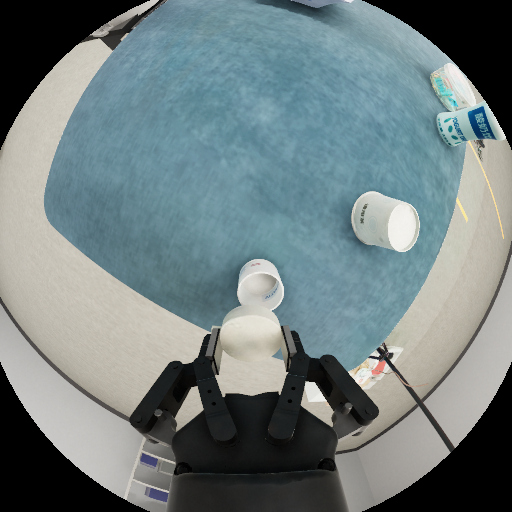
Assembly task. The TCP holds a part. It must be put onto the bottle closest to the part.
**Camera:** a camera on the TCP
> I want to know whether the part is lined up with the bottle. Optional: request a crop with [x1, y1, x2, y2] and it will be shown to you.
[200, 240, 340, 380]
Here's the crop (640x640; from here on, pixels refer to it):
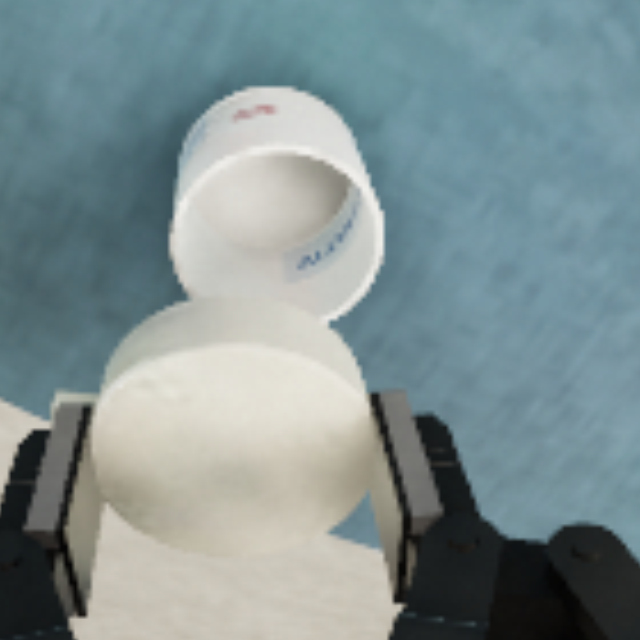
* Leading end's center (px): (232, 403)
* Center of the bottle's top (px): (278, 244)
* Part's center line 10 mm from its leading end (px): (233, 434)
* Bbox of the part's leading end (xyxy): [102, 293, 362, 495]
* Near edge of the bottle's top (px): (273, 143)
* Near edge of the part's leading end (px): (223, 293)
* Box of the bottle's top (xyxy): [171, 144, 384, 334]
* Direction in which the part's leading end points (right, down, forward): [-0.03, -0.28, 0.96]
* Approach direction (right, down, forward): [-0.03, -0.26, 0.96]
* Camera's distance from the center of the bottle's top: 19.8 cm
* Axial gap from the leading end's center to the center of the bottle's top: 32.1 mm
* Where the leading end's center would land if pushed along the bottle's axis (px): (231, 322)
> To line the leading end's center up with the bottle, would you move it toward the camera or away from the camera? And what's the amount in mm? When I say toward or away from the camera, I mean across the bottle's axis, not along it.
Toward, 19.9 mm
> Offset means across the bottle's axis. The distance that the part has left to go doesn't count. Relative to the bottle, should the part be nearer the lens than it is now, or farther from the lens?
Nearer
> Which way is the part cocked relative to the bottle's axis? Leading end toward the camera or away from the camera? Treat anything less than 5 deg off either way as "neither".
neither
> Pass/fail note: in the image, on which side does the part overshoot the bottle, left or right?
Left
